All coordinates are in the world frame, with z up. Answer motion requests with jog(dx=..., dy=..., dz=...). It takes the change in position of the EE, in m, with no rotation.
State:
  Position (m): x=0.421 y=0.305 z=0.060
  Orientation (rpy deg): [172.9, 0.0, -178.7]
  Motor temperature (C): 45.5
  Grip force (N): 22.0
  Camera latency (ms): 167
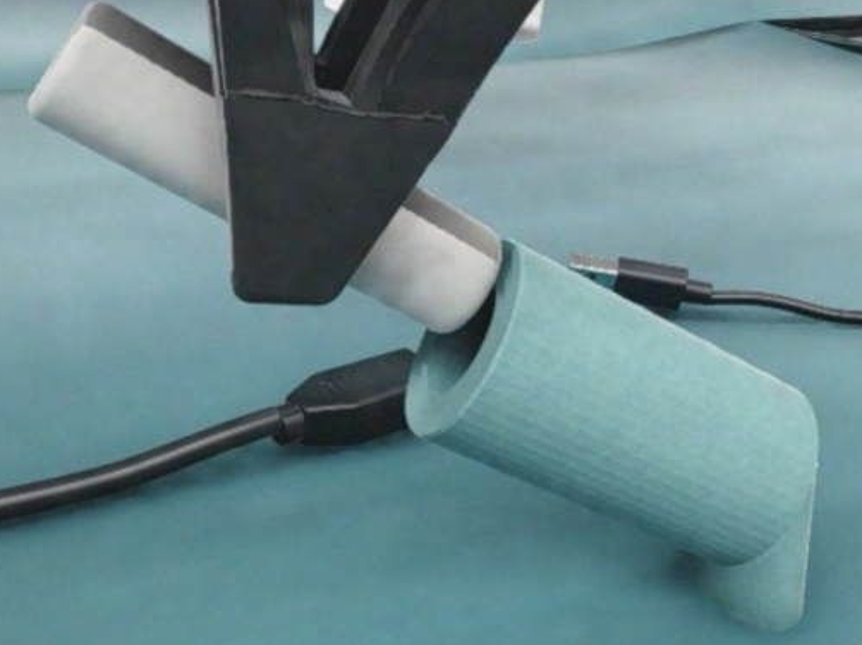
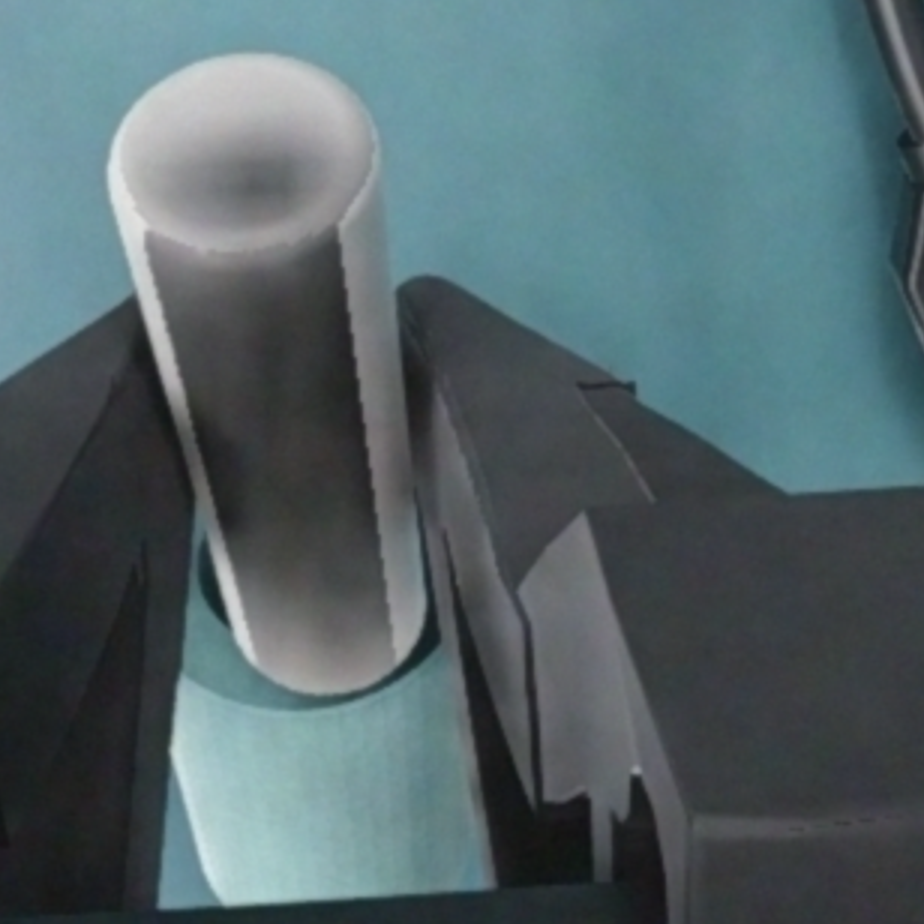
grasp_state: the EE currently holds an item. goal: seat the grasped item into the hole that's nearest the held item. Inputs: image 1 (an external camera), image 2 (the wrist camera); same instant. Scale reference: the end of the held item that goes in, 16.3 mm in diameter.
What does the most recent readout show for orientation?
[172.9, 0.0, -178.7]
